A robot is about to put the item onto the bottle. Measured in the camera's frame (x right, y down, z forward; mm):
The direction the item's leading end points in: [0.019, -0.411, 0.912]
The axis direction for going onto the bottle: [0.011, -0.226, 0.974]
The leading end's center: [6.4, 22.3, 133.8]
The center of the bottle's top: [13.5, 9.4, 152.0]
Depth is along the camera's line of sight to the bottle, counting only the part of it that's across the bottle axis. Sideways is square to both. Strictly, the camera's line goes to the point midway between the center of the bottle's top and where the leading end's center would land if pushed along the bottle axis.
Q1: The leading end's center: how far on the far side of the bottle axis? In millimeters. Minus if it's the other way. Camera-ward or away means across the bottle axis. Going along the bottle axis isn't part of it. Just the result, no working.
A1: 7

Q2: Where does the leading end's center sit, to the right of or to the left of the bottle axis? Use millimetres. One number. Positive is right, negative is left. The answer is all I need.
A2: -8

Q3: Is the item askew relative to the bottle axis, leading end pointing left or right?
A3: right

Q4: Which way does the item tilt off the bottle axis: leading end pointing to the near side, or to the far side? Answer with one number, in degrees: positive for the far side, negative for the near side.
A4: -11
